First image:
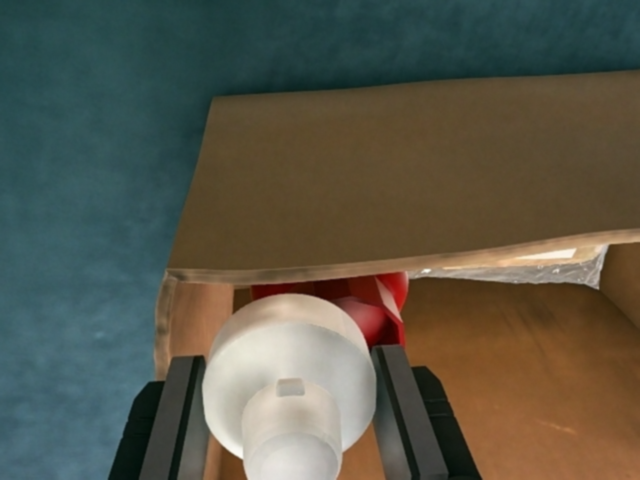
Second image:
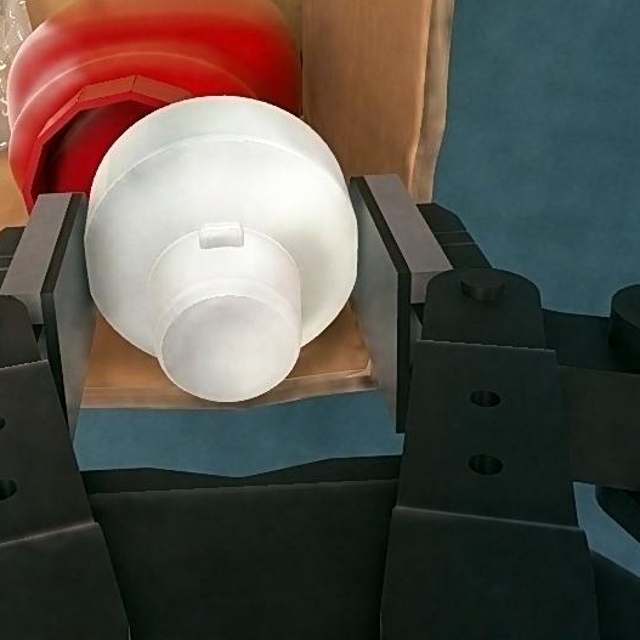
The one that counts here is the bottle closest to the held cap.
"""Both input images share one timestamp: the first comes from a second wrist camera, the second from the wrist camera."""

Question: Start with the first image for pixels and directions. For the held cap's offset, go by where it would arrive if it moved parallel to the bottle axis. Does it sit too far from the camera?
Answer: No.

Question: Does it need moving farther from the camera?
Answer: Yes.

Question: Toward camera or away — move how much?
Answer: 3.0 mm away from the camera.

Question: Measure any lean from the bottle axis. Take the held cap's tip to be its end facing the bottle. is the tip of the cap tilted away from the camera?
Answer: yes

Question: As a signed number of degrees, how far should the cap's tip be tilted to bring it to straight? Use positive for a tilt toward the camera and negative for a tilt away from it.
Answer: +12°

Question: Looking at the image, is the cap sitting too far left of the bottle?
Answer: Yes
